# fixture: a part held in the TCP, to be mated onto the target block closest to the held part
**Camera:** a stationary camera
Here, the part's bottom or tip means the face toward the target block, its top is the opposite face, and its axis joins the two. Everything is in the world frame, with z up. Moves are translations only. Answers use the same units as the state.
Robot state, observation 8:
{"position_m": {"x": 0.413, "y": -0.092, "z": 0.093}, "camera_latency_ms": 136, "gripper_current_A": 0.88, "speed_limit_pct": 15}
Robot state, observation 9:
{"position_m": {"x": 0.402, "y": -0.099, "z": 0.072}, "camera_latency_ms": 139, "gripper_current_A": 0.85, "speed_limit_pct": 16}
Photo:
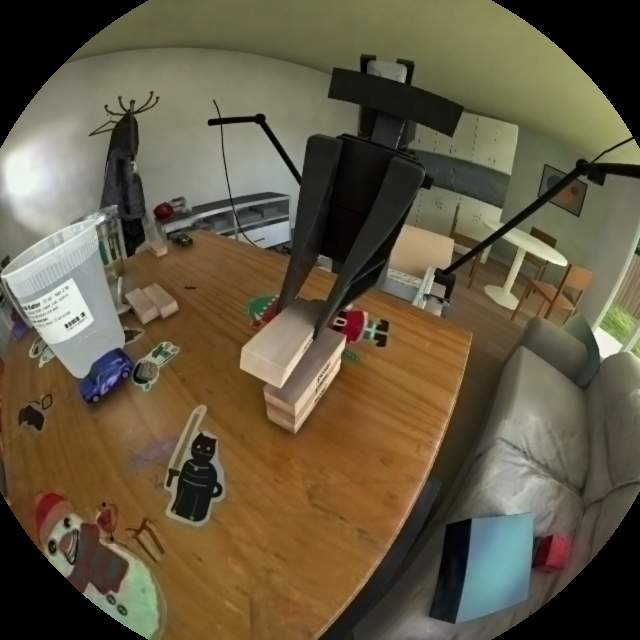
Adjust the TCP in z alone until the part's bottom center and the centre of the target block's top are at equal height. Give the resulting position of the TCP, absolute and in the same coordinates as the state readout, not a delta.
{"x": 0.402, "y": -0.099, "z": 0.051}
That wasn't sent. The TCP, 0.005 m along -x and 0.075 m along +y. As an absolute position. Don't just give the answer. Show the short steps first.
Now at {"x": 0.402, "y": -0.099, "z": 0.072}
Move by {"x": -0.005, "y": 0.075, "z": 0.000}
x: 0.402 - 0.005 = 0.397
y: -0.099 + 0.075 = -0.024
z: 0.072 + 0.000 = 0.072
Answer: {"x": 0.397, "y": -0.024, "z": 0.072}
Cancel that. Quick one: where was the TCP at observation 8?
{"x": 0.413, "y": -0.092, "z": 0.093}
